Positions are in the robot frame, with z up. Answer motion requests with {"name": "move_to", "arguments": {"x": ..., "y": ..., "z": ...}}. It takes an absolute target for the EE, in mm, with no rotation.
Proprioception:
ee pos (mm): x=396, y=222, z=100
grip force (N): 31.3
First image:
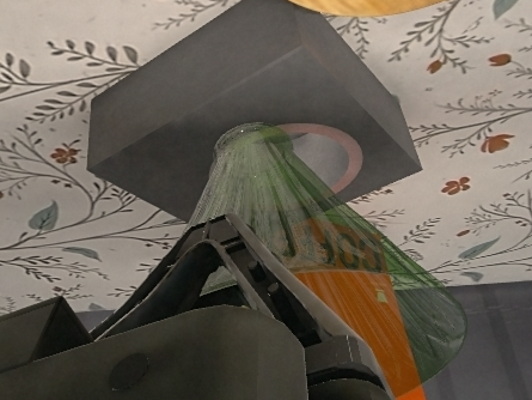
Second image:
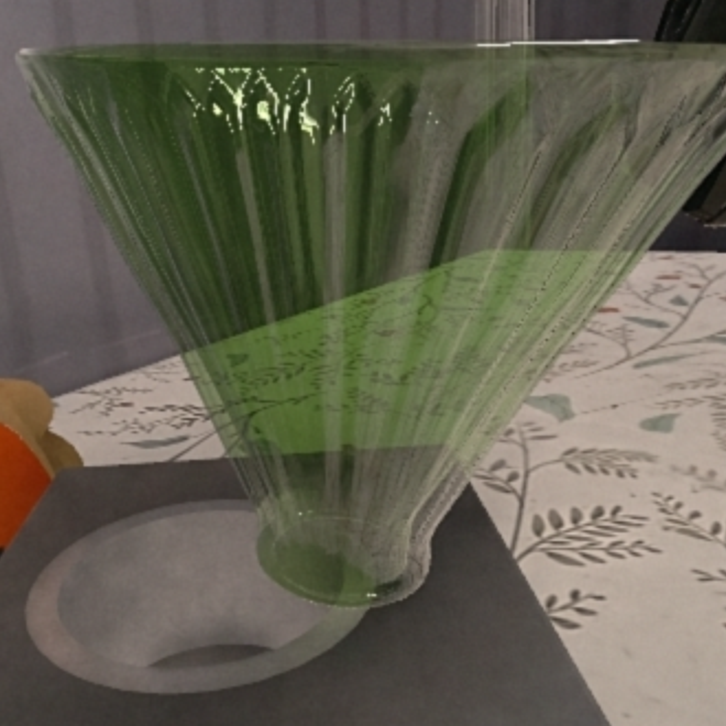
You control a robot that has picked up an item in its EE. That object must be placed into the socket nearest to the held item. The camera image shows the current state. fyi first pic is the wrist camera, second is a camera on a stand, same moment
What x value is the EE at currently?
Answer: 396

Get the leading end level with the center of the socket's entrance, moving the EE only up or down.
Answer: {"name": "move_to", "arguments": {"x": 396, "y": 222, "z": 97}}
